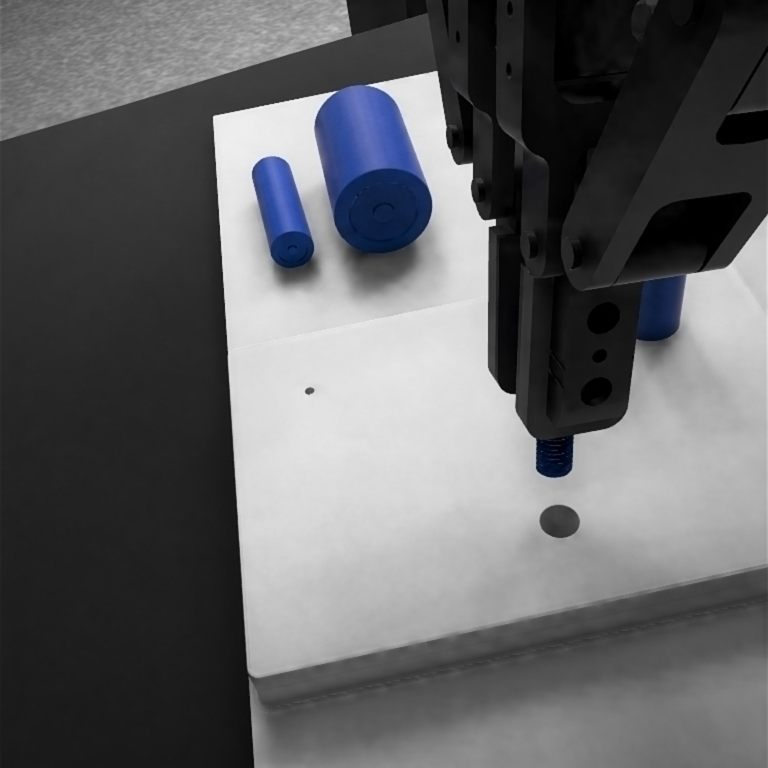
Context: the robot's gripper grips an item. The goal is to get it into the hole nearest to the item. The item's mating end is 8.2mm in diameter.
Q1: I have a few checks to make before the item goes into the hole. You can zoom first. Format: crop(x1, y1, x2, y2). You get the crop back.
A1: crop(470, 400, 640, 570)
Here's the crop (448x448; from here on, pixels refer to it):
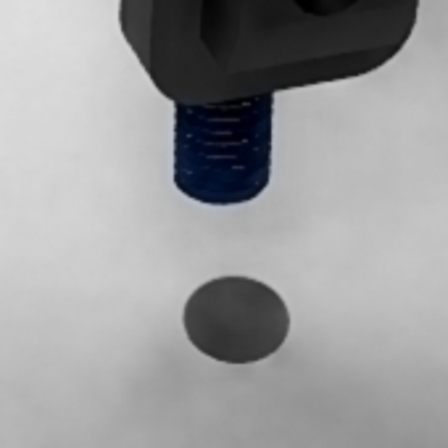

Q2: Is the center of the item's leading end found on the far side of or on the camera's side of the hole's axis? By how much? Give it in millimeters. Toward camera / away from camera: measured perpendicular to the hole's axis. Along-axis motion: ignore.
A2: far side, 6.8 mm

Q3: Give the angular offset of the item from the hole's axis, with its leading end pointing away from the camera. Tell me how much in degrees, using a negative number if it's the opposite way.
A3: -13

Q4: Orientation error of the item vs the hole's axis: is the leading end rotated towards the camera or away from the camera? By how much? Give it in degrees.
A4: towards, 13°

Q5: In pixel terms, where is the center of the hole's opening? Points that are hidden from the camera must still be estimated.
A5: (236, 318)

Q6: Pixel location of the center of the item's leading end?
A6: (221, 179)

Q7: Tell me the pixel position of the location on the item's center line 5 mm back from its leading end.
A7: (222, 133)

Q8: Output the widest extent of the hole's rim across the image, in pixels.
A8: 104 px

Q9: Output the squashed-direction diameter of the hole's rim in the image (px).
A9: 84 px

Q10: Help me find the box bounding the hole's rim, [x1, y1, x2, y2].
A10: [184, 277, 288, 361]

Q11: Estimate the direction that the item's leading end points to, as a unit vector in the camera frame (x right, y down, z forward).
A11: [0.08, 0.84, 0.54]

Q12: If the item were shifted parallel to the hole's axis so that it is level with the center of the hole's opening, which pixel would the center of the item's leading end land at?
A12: (220, 255)
